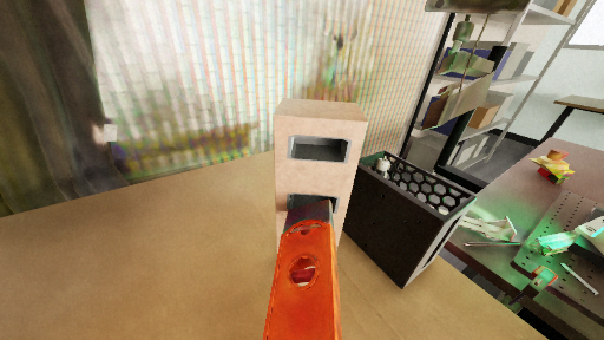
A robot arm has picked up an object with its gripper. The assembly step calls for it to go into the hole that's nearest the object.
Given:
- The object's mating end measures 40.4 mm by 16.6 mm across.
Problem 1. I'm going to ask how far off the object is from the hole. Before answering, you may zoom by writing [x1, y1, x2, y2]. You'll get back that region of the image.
[190, 130, 400, 340]
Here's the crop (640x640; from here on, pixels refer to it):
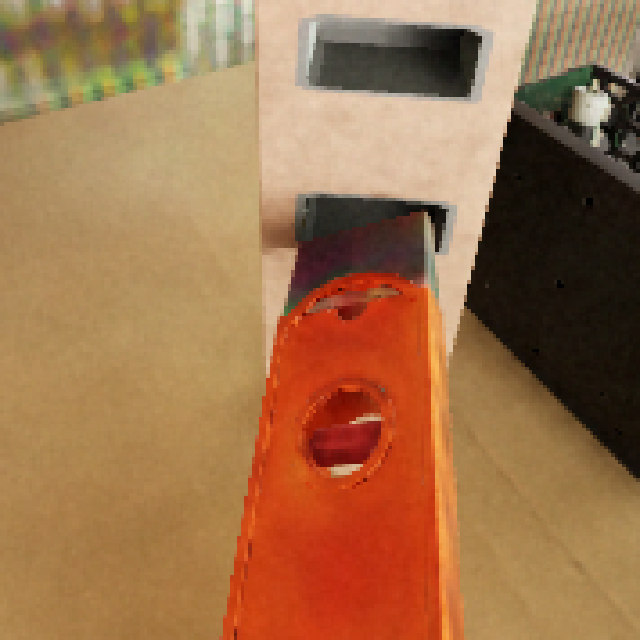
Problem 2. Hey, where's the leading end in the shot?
(365, 231)
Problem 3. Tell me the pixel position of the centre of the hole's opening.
(373, 223)
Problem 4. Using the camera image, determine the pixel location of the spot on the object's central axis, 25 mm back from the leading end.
(362, 302)
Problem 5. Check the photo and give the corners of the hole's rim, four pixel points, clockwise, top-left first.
(303, 193), (449, 205), (439, 252), (302, 241)
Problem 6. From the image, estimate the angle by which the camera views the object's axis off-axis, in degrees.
48°
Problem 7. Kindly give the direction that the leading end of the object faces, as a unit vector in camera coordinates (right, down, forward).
[0.07, -0.62, 0.78]
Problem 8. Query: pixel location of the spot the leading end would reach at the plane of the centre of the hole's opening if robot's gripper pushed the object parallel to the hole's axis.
(365, 219)
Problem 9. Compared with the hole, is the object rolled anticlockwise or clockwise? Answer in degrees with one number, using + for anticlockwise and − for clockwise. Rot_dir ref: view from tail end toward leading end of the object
+25
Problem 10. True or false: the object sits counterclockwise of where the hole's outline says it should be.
True.
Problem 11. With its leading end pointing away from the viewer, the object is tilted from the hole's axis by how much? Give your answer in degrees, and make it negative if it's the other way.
-5
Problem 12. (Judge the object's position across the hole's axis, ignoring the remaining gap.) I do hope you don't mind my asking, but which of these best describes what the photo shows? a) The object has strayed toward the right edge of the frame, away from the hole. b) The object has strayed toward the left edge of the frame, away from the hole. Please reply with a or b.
b
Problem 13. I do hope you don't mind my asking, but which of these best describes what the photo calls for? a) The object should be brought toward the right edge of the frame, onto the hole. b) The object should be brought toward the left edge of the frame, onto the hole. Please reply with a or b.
a
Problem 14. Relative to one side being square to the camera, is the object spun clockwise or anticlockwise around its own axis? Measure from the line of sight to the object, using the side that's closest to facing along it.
anticlockwise
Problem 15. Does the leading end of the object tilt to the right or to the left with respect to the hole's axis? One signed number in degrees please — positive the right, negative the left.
0
